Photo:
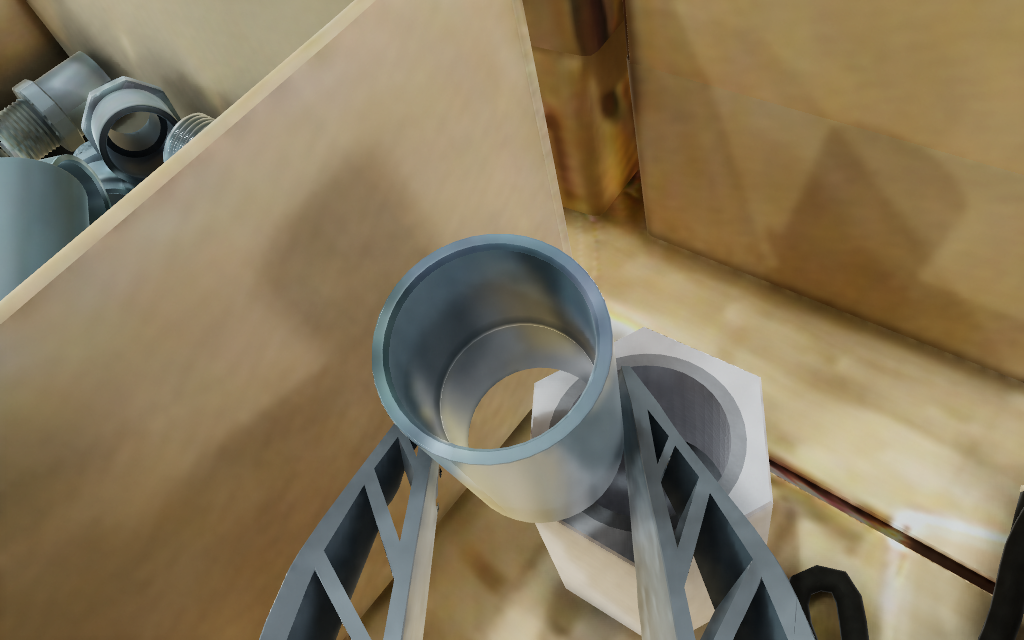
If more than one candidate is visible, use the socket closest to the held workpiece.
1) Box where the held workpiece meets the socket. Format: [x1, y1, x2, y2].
[260, 30, 870, 640]
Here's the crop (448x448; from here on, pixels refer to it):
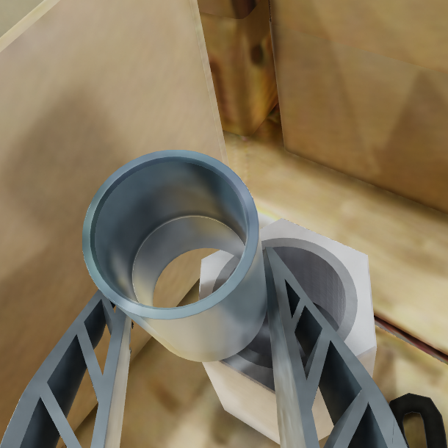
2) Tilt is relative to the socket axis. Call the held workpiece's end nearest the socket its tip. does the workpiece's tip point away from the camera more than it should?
yes
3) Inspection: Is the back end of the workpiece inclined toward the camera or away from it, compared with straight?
The back end is inclined 13.8° toward the camera.
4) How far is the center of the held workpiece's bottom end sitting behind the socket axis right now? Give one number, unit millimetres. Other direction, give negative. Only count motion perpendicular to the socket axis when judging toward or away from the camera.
-1.2
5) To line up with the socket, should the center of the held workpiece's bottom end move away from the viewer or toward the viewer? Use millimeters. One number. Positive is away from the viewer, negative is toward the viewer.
1.2
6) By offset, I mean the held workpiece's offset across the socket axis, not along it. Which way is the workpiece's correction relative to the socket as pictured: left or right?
Right
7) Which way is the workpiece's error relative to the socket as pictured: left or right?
Left
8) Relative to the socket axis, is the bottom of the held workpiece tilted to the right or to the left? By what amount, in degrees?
0.0 deg
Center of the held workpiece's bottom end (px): (205, 299)
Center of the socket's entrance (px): (282, 299)
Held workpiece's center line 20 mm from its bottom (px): (193, 276)
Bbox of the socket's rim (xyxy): [221, 246, 345, 357]
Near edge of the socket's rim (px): (299, 356)
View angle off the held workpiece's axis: 14.6 deg
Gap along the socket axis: 11.6 mm
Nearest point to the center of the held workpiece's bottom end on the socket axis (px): (279, 276)
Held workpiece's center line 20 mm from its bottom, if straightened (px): (188, 255)
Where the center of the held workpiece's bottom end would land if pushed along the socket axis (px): (213, 321)
